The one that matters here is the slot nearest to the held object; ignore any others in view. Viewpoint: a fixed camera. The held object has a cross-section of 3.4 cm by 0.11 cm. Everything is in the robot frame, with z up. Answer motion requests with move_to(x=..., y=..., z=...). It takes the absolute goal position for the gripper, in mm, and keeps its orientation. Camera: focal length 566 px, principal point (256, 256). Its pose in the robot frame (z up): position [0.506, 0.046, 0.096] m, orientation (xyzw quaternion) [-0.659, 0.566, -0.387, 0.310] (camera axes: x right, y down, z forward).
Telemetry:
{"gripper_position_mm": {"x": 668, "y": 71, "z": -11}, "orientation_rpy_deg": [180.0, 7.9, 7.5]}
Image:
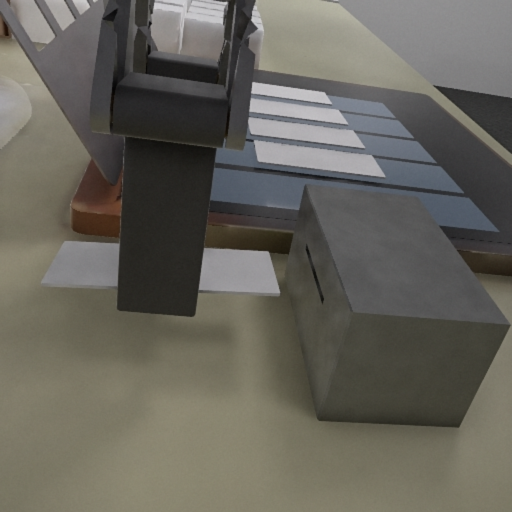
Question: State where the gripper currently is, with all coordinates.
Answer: {"x": 668, "y": 71, "z": -11}
